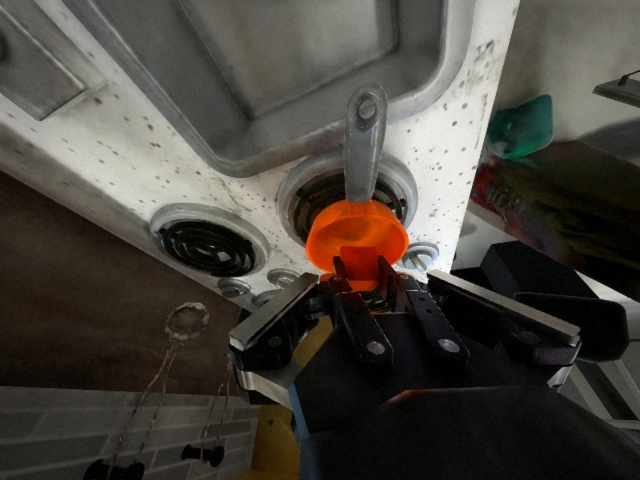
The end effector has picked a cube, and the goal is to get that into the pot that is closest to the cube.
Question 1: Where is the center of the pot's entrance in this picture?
(355, 251)
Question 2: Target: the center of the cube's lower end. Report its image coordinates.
(355, 253)
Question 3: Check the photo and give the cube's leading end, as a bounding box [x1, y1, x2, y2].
[336, 245, 376, 260]
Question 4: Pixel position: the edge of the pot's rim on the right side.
(405, 246)
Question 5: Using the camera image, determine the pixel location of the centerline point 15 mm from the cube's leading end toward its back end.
(357, 269)
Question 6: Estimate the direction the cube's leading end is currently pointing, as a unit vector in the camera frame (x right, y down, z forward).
[-0.01, -0.87, 0.50]
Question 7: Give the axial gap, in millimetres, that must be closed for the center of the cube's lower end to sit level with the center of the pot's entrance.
2.9 mm
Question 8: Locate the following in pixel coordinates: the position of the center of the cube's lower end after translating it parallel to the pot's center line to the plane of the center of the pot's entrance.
(354, 251)
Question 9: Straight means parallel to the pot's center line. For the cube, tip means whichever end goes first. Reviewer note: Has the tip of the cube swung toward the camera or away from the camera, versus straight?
The tip has swung 10° toward the camera.
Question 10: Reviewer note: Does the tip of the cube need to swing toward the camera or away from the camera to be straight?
The tip needs to swing 10° away from the camera.
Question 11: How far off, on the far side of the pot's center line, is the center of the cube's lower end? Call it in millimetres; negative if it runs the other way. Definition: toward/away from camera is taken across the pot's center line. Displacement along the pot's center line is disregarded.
-0.2
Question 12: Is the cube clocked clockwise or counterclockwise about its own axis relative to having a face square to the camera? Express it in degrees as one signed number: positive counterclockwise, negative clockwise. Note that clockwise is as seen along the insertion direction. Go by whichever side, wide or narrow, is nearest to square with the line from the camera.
-14
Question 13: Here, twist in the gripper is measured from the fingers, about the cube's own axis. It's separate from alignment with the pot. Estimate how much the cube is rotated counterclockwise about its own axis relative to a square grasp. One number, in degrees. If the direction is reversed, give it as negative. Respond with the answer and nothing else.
-3
